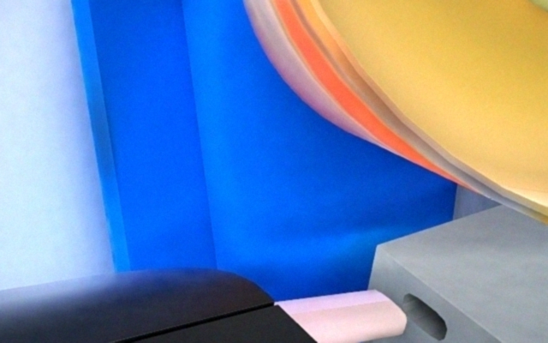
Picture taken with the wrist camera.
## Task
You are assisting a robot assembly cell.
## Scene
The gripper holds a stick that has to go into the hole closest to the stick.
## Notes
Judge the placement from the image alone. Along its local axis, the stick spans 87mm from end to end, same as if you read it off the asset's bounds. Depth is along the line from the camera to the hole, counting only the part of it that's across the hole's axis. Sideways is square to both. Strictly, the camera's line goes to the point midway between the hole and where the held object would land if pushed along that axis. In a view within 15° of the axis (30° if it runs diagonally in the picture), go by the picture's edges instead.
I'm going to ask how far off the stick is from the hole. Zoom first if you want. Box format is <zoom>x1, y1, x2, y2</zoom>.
<zoom>290, 123, 510, 343</zoom>
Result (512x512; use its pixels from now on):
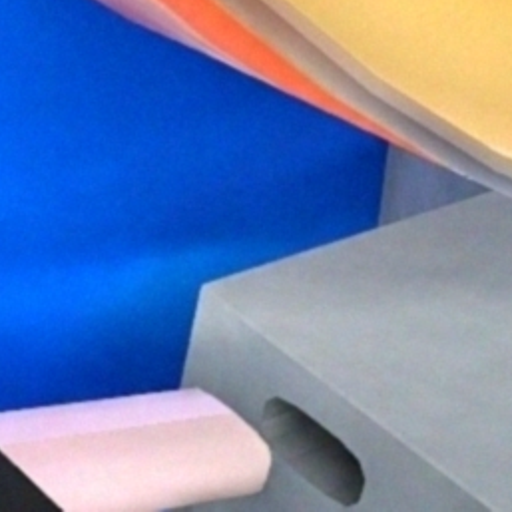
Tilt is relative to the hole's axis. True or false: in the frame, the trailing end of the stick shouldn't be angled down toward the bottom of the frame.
False
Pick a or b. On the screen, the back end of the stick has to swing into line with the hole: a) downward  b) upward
a
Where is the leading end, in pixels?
(237, 437)
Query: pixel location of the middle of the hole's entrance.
(310, 450)
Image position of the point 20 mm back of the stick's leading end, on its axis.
(58, 465)
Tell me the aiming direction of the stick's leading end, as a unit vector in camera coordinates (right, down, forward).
[0.85, 0.01, 0.52]
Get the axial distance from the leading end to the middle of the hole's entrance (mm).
8 mm
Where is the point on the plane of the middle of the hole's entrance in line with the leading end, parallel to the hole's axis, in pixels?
(298, 412)
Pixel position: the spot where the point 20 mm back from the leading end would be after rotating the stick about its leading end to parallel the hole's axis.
(63, 508)
